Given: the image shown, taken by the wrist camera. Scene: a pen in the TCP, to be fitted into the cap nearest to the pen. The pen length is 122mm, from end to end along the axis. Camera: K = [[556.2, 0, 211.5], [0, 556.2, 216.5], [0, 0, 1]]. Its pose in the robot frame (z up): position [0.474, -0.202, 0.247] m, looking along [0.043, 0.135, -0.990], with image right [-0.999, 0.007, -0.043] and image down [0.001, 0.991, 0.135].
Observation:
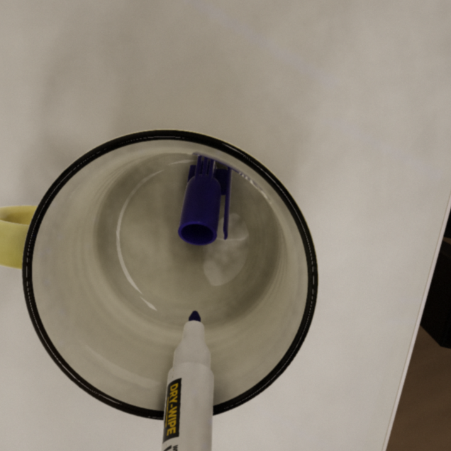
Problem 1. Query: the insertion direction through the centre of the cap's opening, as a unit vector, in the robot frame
[-0.07, -0.68, -0.73]
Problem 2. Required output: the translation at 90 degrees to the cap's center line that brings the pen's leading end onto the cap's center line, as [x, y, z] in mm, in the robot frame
[2.8, -2.7, 2.3]
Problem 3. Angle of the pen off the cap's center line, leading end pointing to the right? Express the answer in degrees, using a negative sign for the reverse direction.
-3
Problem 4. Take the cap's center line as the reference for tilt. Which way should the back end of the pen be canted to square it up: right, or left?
It should be canted left.
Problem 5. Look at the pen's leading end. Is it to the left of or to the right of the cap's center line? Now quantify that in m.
0.0032 m right
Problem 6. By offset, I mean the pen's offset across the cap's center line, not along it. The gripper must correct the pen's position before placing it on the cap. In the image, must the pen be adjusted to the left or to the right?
To the left
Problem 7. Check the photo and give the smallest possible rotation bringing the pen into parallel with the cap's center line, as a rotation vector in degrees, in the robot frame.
[-13, 4, -2]
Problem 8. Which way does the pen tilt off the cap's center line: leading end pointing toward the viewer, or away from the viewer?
Away
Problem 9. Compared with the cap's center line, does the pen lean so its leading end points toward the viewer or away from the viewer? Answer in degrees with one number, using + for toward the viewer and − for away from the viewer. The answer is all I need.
-14
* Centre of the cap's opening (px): (197, 234)
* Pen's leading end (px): (195, 311)
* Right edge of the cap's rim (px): (213, 236)
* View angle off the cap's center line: 53°
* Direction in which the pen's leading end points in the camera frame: [0.02, -0.61, 0.79]
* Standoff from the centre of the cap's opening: 0.0329 m
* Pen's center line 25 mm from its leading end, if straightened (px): (186, 376)
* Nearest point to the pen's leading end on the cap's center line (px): (187, 306)
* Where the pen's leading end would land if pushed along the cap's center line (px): (204, 239)
